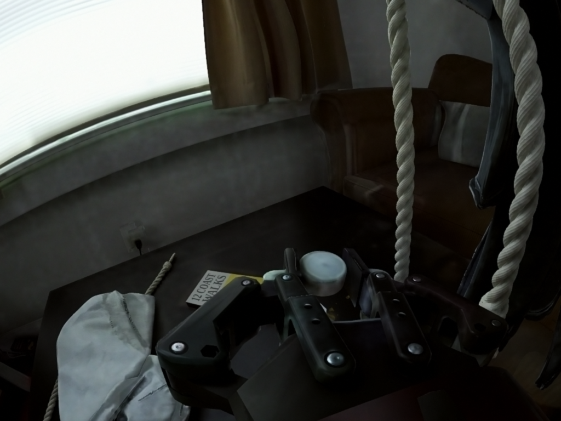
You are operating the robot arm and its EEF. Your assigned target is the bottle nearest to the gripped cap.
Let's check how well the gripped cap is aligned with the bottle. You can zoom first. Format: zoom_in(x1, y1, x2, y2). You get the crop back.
zoom_in(280, 250, 380, 350)
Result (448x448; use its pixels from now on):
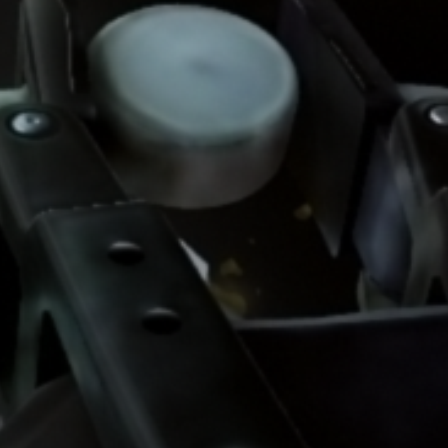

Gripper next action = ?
Swing the gripped cap's back end 9.3° left, pivoting on its lower end. Shift the gripped cap 9 mm left and 2 mm to the far side. Then guide it straight on.

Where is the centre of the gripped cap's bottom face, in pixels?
(181, 131)

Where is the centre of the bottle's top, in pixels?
(134, 283)

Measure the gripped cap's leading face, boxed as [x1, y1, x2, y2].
[75, 62, 285, 209]

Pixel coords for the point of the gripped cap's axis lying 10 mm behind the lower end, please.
(190, 77)

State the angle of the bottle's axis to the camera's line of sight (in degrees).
38.7°

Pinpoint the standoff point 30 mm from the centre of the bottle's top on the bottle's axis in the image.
(121, 153)

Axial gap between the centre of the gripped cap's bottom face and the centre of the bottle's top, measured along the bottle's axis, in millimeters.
35 mm

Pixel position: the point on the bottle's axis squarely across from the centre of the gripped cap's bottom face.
(118, 129)

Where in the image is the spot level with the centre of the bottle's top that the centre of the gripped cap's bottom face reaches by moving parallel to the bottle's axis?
(188, 286)

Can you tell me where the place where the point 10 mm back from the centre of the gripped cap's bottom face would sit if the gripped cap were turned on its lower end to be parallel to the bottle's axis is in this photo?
(178, 78)

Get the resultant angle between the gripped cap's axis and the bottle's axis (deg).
9.3°

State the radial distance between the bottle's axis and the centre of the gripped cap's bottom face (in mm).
9 mm
